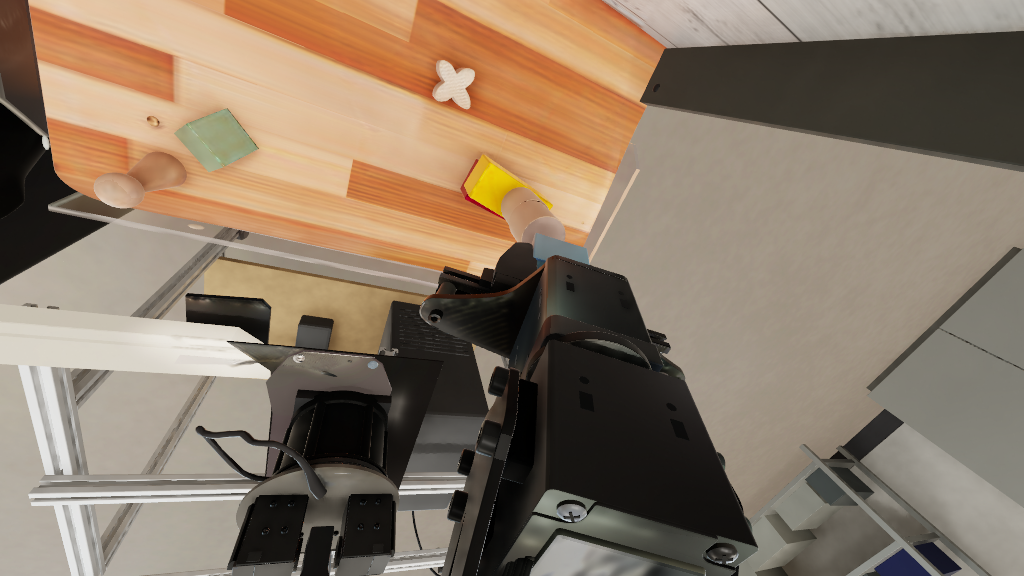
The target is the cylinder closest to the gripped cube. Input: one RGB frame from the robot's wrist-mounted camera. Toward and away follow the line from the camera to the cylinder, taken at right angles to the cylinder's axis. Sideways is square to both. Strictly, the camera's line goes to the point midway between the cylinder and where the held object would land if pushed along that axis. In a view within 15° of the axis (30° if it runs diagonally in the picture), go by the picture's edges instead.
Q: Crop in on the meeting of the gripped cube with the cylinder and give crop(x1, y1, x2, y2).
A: crop(470, 170, 610, 310)
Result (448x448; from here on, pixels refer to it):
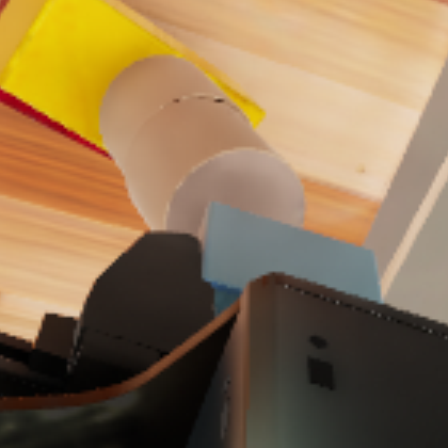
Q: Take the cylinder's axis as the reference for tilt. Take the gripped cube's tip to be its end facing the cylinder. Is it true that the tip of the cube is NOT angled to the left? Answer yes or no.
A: yes
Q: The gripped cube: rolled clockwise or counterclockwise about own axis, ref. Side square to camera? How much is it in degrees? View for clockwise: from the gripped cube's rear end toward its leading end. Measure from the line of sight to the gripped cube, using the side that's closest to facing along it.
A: 19° clockwise
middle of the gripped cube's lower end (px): [262, 299]
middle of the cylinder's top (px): [236, 220]
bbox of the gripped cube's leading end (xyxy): [156, 197, 375, 393]
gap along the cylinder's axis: 28.6 mm
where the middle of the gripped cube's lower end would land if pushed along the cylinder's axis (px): [211, 232]
